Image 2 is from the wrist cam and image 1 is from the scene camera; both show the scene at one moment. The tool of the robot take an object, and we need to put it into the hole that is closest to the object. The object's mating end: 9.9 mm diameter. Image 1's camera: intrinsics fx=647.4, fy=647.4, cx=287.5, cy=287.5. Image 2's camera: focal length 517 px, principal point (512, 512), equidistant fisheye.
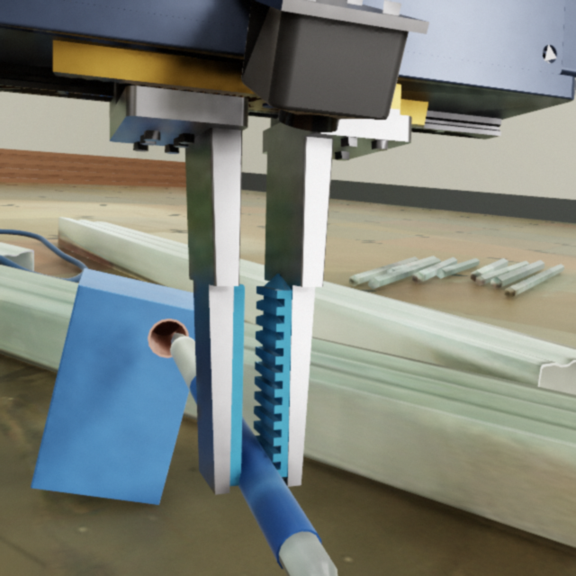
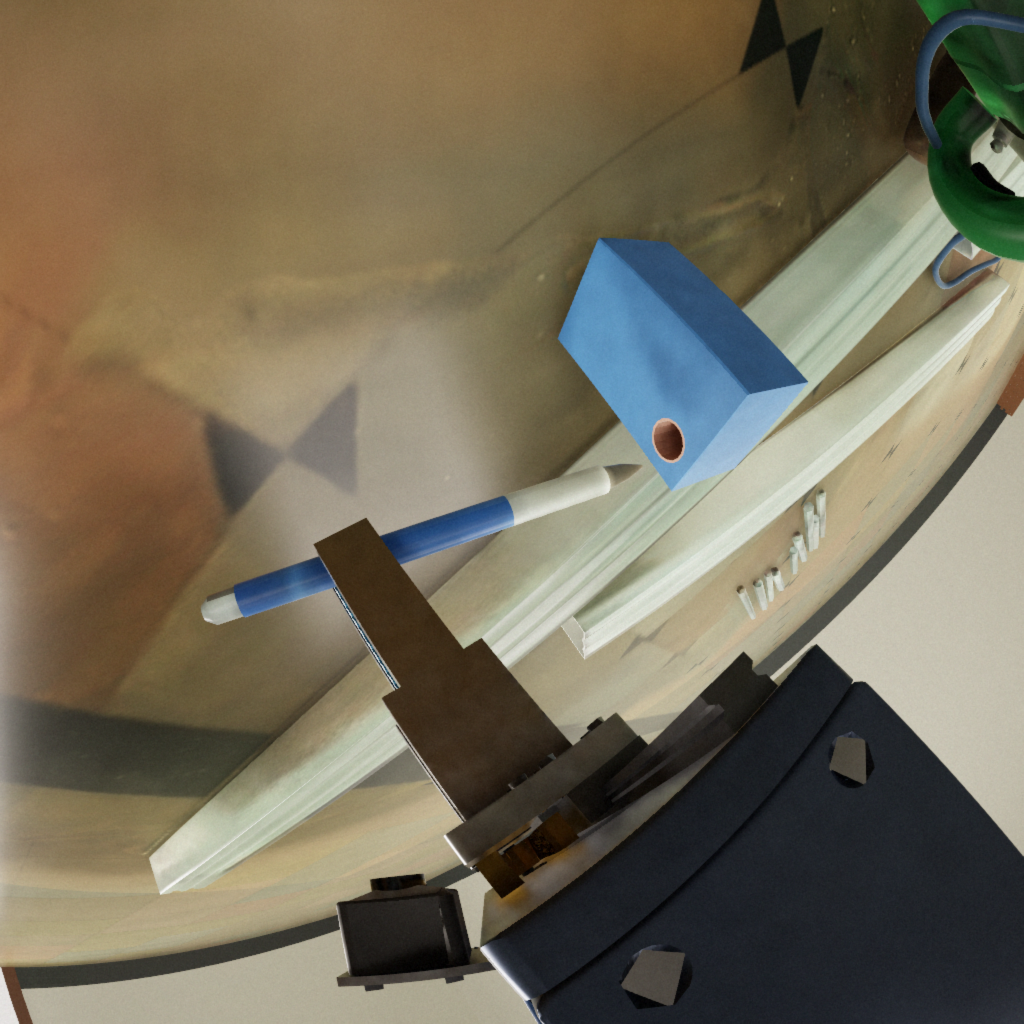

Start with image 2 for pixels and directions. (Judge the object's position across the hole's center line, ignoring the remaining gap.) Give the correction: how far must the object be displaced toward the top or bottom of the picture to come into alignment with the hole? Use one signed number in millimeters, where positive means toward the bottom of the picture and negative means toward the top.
-6.2 mm
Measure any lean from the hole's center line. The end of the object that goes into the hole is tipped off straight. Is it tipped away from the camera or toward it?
toward
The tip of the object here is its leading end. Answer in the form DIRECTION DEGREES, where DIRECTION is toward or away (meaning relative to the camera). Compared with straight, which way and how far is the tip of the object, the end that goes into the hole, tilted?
toward 7.5
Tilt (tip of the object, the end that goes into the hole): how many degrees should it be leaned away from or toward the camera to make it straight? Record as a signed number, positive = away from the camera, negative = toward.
7.5°
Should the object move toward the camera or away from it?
away
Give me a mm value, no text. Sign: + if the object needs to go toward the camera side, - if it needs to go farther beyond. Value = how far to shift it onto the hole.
-3.7
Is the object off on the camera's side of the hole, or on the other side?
the camera's side
